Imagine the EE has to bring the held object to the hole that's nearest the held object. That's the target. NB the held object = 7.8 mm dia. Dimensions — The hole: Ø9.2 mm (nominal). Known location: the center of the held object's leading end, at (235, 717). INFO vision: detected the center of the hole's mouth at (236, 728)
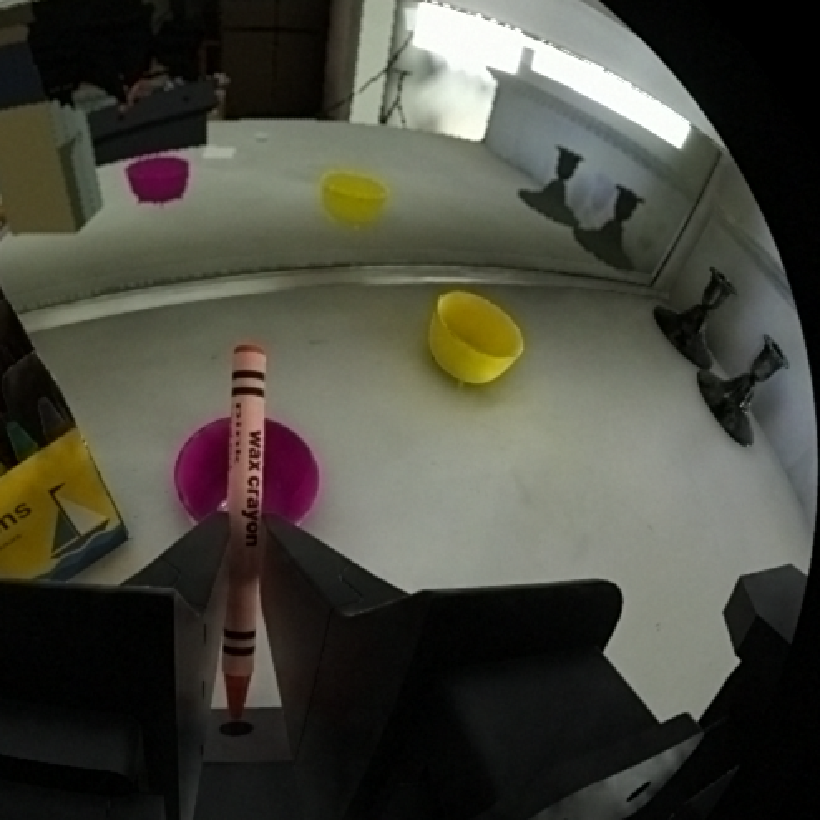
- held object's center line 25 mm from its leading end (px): (239, 625)
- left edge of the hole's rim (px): (218, 729)
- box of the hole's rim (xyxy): [218, 721, 253, 736]
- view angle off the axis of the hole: 63 degrees
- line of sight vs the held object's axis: 63 degrees
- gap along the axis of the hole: 5 mm
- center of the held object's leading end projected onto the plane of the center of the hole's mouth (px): (236, 735)
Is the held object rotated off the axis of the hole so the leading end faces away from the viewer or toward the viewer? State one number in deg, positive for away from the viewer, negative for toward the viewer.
1
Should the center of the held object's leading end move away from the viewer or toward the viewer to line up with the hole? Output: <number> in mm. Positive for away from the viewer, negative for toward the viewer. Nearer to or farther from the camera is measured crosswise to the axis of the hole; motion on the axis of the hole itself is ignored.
4
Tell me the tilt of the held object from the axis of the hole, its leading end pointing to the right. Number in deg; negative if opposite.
-5
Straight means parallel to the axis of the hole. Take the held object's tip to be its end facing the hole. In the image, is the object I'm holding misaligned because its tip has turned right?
No
